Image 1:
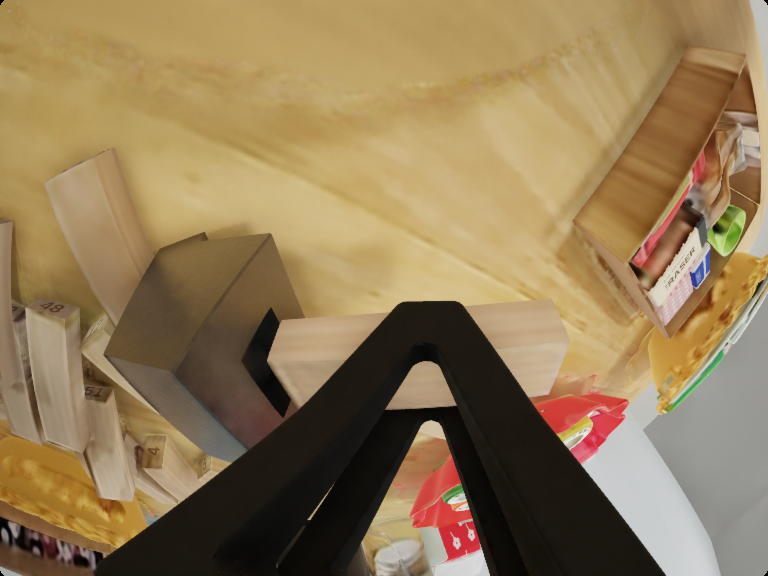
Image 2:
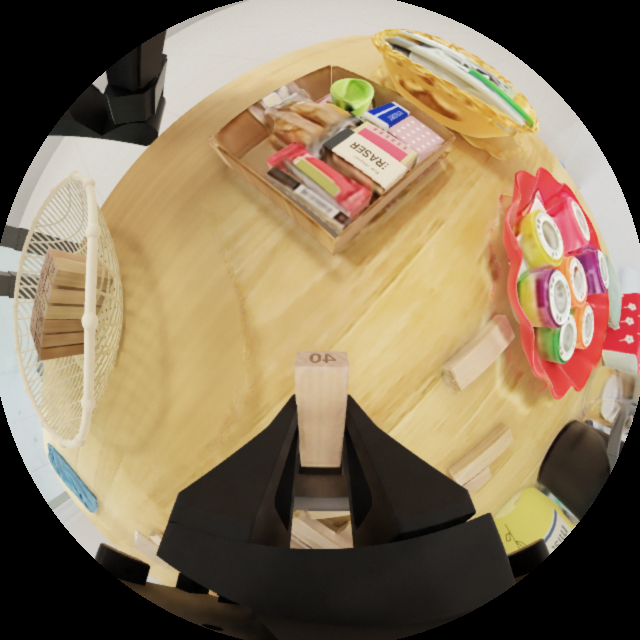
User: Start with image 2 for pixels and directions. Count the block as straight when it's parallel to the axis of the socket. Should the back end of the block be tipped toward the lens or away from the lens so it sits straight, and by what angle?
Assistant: Toward the lens, 7°
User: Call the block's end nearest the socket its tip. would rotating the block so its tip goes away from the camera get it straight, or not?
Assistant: yes
